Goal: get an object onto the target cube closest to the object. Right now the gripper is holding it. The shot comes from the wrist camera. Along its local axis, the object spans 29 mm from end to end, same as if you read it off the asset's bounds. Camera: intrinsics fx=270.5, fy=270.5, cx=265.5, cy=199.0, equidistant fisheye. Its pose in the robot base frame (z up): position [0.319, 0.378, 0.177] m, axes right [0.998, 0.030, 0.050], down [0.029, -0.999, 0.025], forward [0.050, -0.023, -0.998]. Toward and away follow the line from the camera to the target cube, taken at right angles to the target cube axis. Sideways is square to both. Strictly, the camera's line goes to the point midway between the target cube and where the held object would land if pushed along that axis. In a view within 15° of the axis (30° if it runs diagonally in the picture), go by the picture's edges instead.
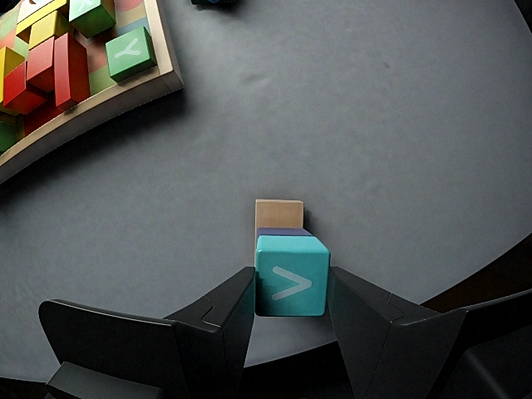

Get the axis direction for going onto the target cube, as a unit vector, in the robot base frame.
[0.00, 0.00, -1.00]
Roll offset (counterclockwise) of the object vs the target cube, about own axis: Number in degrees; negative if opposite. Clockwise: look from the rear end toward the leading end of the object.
0
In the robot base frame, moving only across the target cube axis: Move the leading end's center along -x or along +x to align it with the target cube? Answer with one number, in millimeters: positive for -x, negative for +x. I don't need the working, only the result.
0.1
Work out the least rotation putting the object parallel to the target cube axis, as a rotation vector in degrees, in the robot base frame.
[-1, 3, 0]
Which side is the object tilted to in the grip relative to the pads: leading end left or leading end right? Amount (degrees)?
left, 1 degree
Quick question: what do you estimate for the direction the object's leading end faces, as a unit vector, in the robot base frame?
[0.05, 0.03, -1.00]
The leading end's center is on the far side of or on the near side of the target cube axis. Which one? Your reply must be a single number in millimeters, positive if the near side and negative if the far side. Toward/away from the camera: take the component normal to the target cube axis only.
0.3
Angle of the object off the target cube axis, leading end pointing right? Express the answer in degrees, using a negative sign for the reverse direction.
3
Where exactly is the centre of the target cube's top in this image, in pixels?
[285, 263]
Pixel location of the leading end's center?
[286, 264]
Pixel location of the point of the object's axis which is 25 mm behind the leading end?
[291, 281]
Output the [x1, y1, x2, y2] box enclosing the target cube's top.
[256, 234, 316, 290]
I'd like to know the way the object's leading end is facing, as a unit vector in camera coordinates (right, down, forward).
[0.00, -0.05, 1.00]
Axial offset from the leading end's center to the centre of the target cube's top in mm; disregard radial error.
3.0 mm
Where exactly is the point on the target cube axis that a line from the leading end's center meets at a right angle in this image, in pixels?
[286, 265]
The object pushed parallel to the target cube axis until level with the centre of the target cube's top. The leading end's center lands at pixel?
[286, 262]
